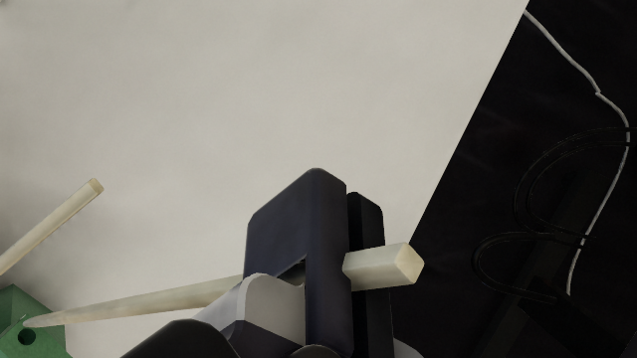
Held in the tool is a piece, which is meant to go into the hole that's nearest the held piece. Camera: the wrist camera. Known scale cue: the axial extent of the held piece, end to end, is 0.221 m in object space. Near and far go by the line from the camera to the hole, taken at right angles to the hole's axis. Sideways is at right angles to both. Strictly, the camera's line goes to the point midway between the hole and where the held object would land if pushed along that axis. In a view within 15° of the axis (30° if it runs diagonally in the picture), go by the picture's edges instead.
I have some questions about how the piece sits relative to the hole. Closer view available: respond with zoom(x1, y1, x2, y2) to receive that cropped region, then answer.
zoom(0, 258, 100, 358)
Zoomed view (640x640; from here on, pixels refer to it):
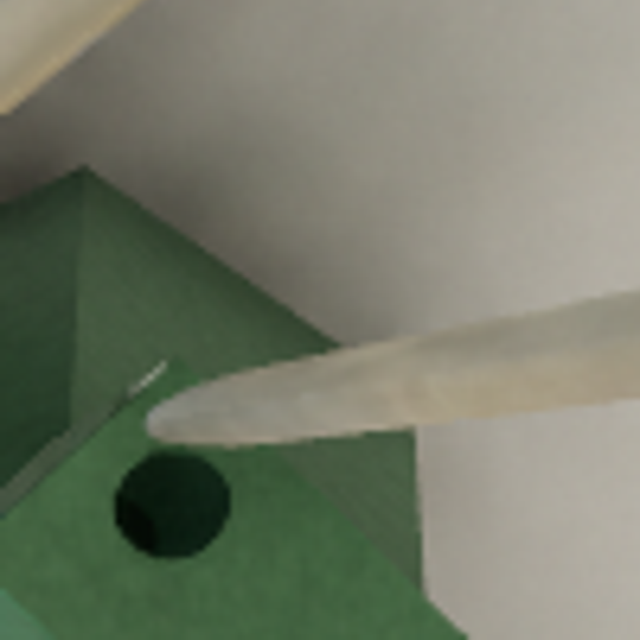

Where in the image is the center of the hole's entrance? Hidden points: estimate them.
[172, 504]

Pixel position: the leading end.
[162, 421]

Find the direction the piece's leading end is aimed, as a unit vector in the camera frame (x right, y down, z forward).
[-0.60, 0.21, 0.77]

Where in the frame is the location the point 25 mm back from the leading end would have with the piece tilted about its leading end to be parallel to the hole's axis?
[274, 353]

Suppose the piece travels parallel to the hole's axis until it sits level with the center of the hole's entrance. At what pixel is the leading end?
[161, 422]

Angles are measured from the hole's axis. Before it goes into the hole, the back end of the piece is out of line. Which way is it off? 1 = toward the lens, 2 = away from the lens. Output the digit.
1

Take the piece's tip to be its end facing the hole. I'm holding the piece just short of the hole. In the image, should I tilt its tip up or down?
Down

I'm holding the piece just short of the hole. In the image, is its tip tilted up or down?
Up
